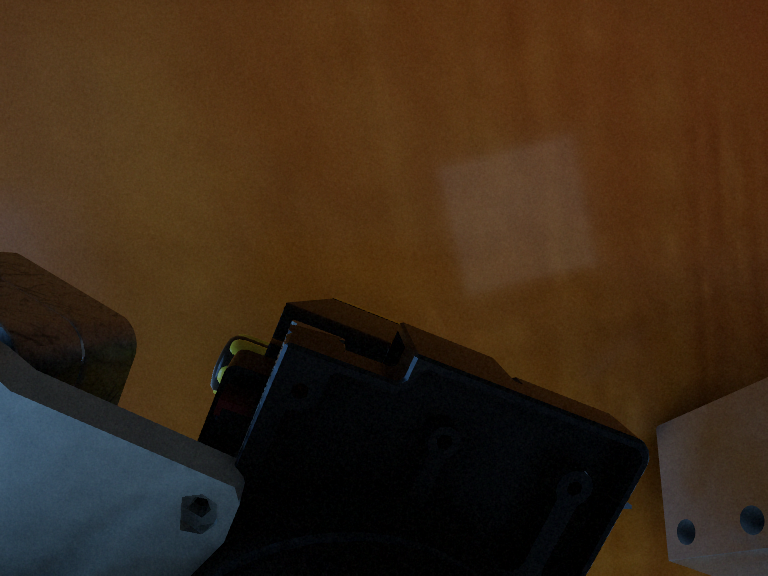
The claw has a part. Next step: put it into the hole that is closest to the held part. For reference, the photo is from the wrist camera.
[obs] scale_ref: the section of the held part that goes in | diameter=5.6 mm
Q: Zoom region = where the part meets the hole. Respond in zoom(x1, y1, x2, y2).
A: zoom(600, 456, 720, 576)
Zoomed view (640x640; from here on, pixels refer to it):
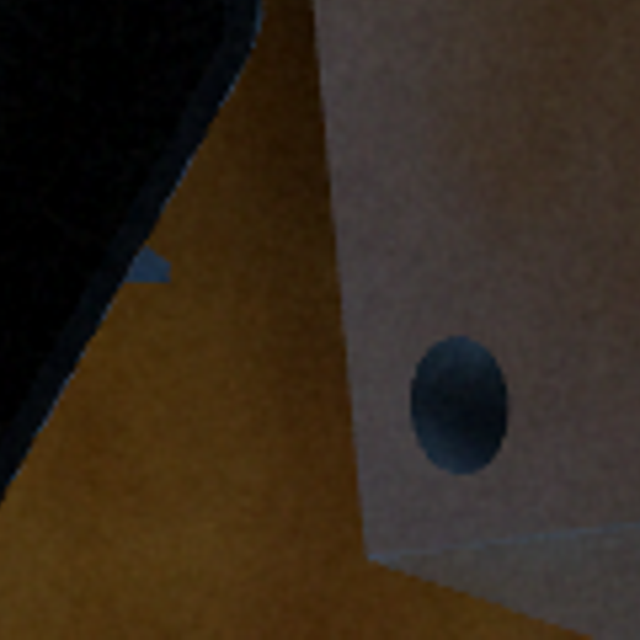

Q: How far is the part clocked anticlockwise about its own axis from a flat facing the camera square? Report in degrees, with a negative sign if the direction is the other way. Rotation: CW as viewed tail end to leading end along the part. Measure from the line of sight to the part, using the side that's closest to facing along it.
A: 22

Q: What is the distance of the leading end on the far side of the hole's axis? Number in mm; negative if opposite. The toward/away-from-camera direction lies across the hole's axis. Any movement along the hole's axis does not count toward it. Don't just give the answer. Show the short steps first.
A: Leading end at [164, 274], hole at [458, 404]
Gap along the axis ≈ 25.6 mm
Pushed straight in, it lands at [479, 385]
Its miss has a component of 17.8 px nearer to the camera
Scale that way ≈ 10.76 px/mm
Offset = 17.8 / 10.76 = 1.7 mm
So: -1.7
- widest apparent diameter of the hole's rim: 139 px
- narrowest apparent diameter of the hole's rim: 98 px
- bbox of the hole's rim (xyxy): [410, 336, 508, 475]
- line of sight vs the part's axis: 49°
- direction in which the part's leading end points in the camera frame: [0.92, 0.37, 0.16]
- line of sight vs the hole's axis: 50°
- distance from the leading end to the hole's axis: 2.4 mm
